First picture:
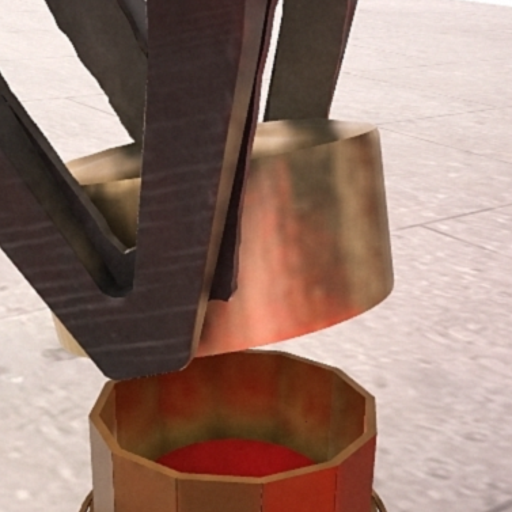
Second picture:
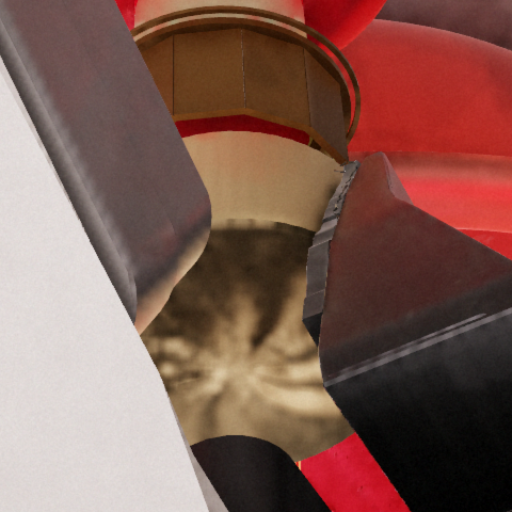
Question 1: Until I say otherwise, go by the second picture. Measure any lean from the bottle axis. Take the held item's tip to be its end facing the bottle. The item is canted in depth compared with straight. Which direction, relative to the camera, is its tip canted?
Away from the camera
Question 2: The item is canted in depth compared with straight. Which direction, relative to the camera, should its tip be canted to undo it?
Toward the camera
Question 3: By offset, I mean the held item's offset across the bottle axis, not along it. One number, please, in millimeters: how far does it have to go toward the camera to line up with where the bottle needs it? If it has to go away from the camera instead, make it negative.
-2 mm
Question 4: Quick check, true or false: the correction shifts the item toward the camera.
False
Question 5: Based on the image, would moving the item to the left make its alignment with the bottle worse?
No
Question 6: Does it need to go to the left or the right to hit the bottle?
left
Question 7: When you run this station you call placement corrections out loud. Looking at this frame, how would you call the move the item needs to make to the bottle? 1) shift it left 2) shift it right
1
